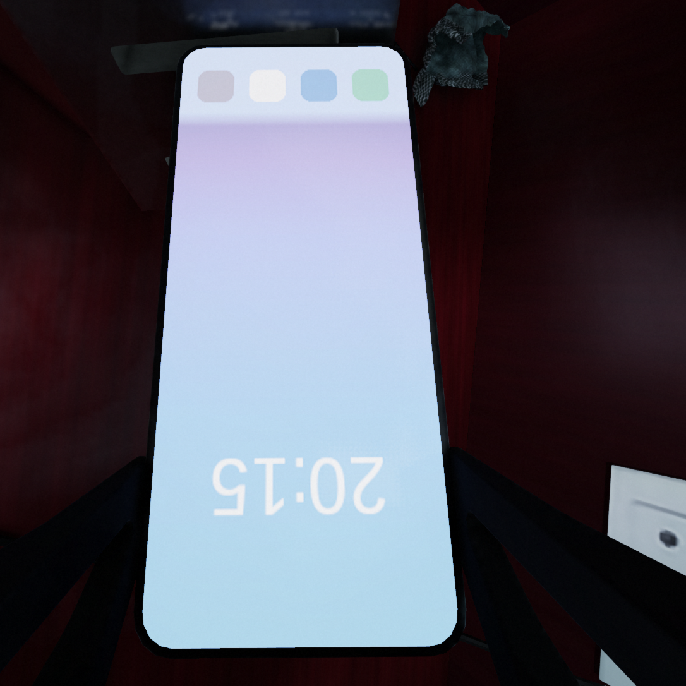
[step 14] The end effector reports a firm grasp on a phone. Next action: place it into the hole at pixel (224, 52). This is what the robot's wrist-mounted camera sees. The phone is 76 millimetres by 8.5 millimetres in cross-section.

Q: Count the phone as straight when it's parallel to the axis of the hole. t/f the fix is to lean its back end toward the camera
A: true
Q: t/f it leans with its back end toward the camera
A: false
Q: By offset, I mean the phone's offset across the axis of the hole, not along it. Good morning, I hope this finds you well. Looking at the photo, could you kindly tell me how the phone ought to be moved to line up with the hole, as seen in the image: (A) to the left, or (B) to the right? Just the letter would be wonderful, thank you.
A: A
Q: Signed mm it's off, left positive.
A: -23 mm
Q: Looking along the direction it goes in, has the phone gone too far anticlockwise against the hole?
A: No
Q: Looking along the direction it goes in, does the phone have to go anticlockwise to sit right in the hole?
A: Yes
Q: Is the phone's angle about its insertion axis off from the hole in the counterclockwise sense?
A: No.
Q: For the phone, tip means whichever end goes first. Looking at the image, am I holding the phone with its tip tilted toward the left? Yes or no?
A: Yes
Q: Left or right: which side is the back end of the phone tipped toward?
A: Right
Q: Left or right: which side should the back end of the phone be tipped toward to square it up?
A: Left
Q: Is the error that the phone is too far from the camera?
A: No
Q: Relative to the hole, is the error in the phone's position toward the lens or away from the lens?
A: Toward the lens
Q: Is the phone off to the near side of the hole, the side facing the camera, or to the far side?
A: near
